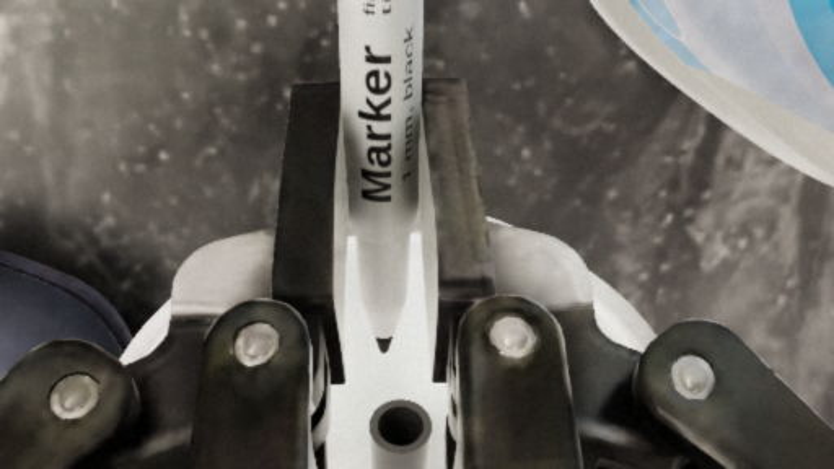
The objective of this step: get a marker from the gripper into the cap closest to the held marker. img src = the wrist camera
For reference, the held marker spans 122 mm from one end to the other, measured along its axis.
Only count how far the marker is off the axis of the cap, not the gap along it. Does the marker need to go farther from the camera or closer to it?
Farther from the camera, by 2.1 mm.

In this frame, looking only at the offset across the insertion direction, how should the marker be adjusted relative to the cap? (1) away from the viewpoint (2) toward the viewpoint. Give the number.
1

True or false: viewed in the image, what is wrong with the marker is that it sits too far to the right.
False

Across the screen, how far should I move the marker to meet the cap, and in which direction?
3.4 mm to the right
